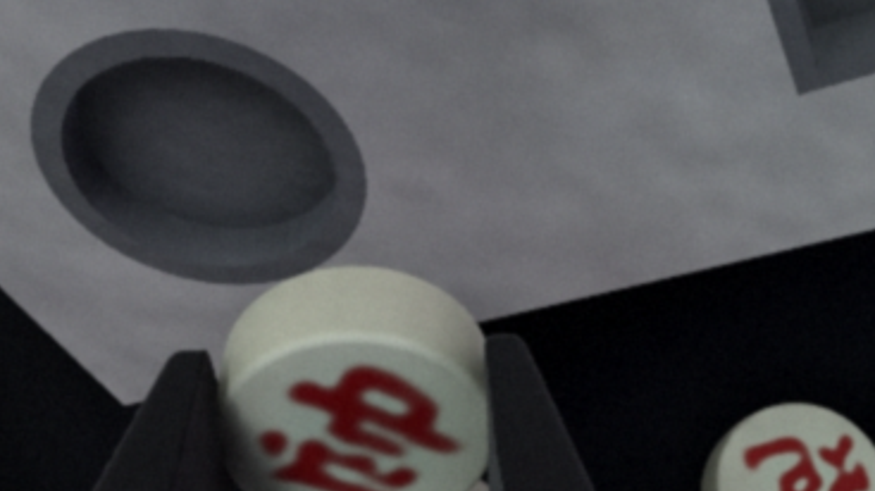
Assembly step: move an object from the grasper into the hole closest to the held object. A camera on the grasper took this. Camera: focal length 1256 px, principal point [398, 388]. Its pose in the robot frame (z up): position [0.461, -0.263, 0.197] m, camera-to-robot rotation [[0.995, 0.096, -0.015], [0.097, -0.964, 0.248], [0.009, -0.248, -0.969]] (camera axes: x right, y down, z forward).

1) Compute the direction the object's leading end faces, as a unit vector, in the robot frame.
[-0.09, 0.84, -0.54]
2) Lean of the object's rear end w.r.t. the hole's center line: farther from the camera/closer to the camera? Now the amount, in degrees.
closer, 11°
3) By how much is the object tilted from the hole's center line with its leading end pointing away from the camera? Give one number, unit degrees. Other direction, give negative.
11
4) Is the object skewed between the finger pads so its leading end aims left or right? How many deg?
0°
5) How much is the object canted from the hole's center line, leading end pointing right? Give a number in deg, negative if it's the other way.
-5
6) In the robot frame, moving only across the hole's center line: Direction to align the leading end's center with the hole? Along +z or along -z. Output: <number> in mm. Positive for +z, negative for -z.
-0.7
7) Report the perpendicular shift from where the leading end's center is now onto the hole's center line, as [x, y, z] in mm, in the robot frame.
[-21.5, 0.6, -0.7]
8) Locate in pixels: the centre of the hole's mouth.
[199, 170]
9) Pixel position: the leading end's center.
[357, 368]
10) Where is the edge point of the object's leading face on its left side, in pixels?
[225, 342]
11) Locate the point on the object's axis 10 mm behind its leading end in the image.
[355, 439]
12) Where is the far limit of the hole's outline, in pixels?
[184, 259]
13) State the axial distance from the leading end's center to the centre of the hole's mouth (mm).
25.3 mm
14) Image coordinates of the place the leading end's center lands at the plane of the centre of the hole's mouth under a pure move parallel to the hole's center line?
[389, 190]
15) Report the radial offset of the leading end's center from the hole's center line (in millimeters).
21.5 mm
